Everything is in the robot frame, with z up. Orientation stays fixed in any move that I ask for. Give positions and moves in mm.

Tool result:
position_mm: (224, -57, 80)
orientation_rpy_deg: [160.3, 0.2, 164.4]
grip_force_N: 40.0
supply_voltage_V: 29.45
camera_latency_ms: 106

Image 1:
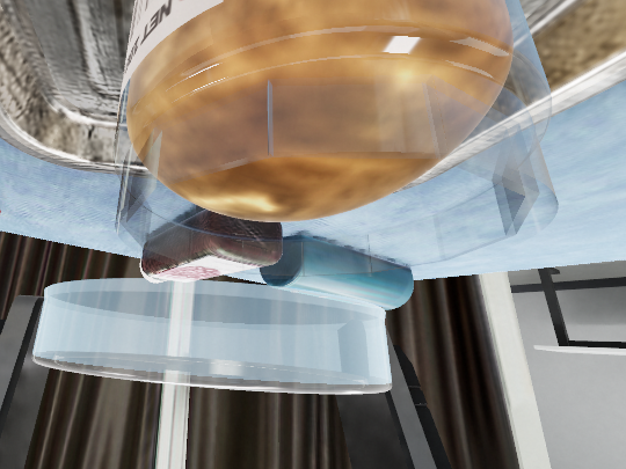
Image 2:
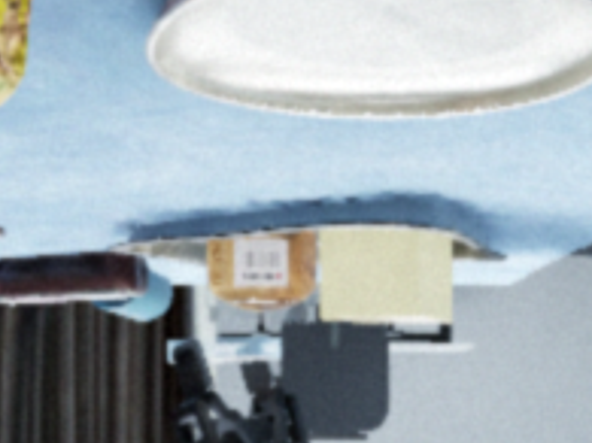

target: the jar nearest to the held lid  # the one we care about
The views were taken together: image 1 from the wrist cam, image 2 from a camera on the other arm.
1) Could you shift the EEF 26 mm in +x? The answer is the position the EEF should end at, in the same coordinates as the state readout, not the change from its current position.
(250, -57, 80)
